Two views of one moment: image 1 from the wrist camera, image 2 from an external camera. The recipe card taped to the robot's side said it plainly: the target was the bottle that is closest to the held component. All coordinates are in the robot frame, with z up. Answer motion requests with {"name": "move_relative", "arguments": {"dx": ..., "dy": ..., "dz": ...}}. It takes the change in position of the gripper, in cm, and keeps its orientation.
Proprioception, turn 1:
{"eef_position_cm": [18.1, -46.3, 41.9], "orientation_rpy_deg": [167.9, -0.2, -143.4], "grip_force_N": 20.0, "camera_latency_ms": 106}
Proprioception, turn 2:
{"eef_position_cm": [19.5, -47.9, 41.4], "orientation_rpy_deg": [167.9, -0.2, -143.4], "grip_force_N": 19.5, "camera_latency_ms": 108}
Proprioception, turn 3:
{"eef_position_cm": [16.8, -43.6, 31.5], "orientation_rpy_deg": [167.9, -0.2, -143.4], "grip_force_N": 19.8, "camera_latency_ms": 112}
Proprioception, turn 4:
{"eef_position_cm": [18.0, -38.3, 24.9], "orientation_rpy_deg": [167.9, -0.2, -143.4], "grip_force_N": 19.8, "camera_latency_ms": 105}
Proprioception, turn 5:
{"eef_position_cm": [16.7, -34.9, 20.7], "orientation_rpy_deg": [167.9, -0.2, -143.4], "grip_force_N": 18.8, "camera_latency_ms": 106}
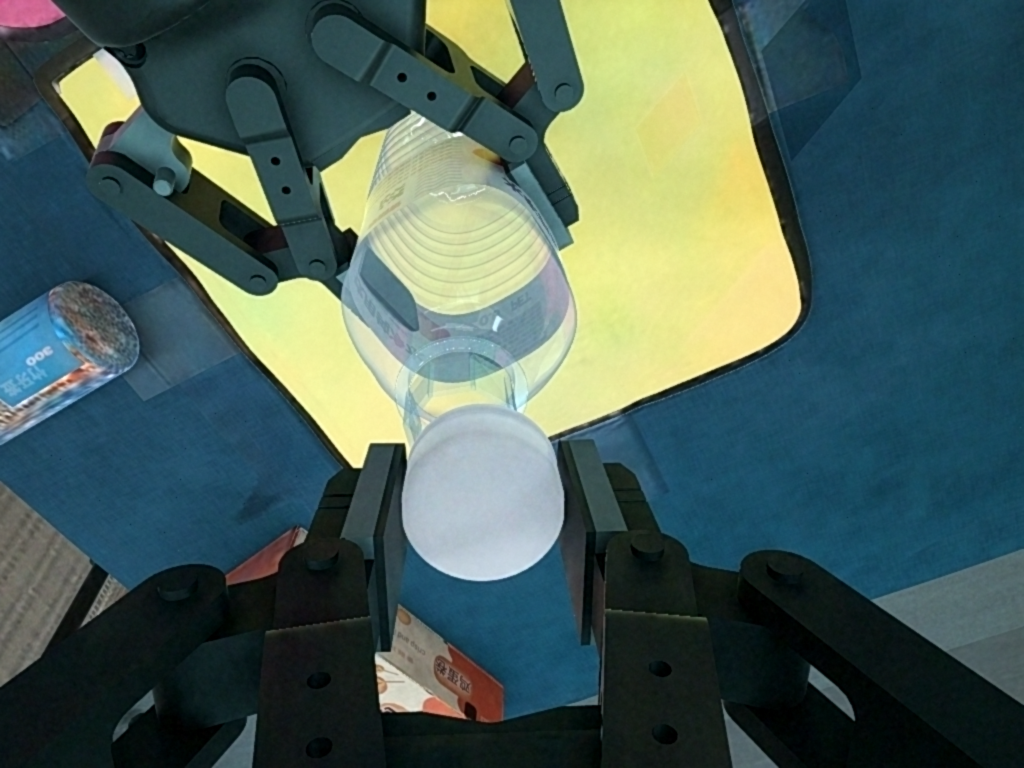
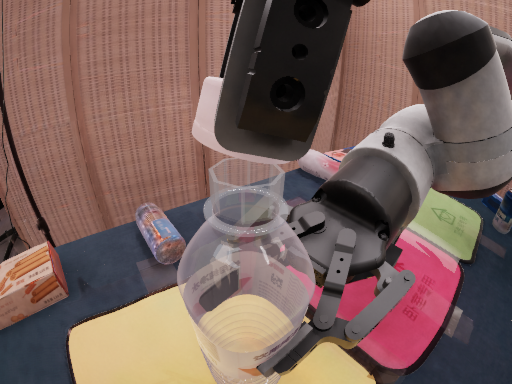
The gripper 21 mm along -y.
{"name": "move_relative", "arguments": {"dx": 0.0, "dy": -2.1, "dz": 0.0}}
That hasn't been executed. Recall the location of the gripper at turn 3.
[16.8, -43.6, 31.5]
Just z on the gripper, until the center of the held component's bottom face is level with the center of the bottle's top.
{"name": "move_relative", "arguments": {"dx": 0.0, "dy": 0.0, "dz": -1.2}}
